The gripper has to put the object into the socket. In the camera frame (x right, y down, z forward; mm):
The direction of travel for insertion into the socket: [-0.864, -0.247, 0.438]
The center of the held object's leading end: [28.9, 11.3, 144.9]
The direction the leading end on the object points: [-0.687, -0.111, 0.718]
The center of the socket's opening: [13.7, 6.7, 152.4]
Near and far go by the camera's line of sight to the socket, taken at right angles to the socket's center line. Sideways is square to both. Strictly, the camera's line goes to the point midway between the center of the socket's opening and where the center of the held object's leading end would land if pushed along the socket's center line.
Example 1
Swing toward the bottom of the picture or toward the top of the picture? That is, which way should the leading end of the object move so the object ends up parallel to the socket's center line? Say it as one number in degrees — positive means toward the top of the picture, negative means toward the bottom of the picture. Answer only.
4.4

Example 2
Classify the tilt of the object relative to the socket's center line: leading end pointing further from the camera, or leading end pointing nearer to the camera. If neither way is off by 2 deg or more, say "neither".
further

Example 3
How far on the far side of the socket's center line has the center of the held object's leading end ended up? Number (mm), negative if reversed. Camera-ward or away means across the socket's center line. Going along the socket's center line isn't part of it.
0.2
